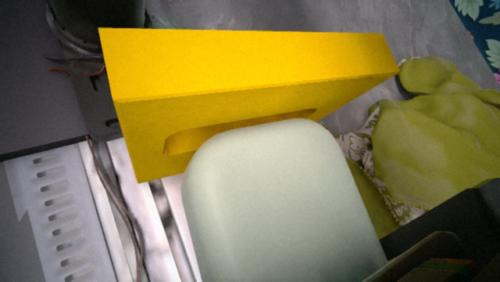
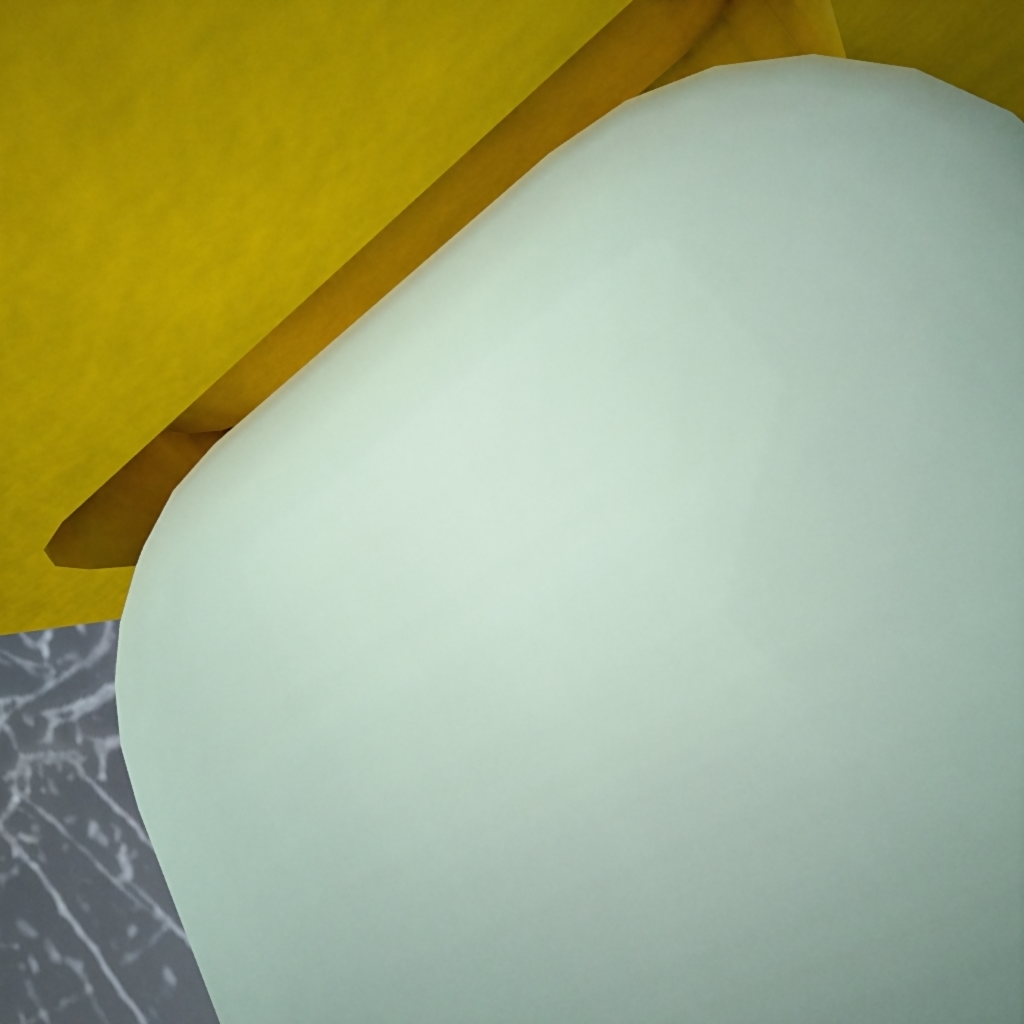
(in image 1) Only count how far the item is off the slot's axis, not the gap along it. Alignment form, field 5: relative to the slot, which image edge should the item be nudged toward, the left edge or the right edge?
Left edge
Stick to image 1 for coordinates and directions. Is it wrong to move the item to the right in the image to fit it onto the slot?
Yes
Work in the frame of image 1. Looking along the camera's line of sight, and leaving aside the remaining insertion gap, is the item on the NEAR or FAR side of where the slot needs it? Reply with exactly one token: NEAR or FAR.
NEAR
